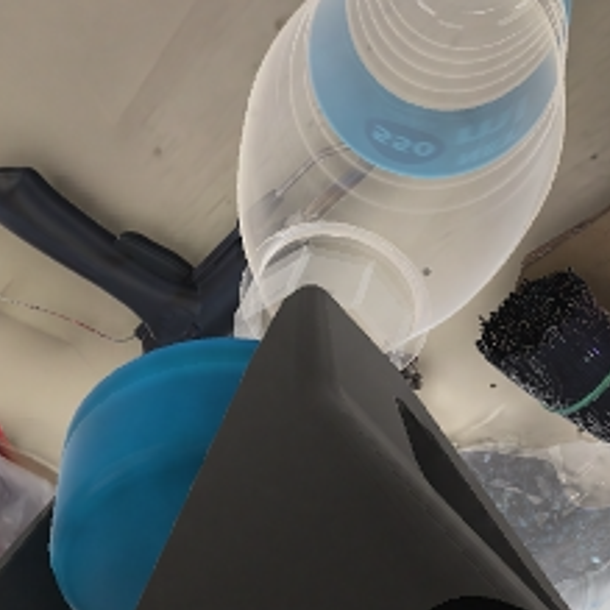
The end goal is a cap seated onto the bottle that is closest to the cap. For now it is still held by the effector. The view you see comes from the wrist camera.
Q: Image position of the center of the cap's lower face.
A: x=224, y=465

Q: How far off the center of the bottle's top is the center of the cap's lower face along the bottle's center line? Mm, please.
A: 37.5 mm

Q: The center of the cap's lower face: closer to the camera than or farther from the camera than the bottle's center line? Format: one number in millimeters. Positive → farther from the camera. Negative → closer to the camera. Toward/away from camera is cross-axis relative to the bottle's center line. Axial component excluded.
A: -16.7

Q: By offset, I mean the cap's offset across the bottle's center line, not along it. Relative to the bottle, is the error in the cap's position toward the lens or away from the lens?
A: Toward the lens

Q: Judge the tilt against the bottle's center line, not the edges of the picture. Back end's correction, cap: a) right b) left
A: b

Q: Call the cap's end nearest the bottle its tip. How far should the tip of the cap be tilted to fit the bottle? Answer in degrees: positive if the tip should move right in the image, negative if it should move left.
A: +19°

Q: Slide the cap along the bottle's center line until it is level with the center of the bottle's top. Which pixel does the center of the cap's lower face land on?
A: x=314, y=262

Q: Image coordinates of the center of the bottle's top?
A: x=313, y=361

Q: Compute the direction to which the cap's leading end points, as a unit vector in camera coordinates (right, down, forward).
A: [-0.06, -0.68, 0.73]

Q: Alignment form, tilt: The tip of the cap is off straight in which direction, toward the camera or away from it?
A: The tip is off straight by 10° away from the camera.

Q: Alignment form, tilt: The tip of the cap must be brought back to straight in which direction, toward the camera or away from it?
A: The tip must be brought back 10° toward the camera.

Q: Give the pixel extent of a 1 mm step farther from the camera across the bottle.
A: 4.9
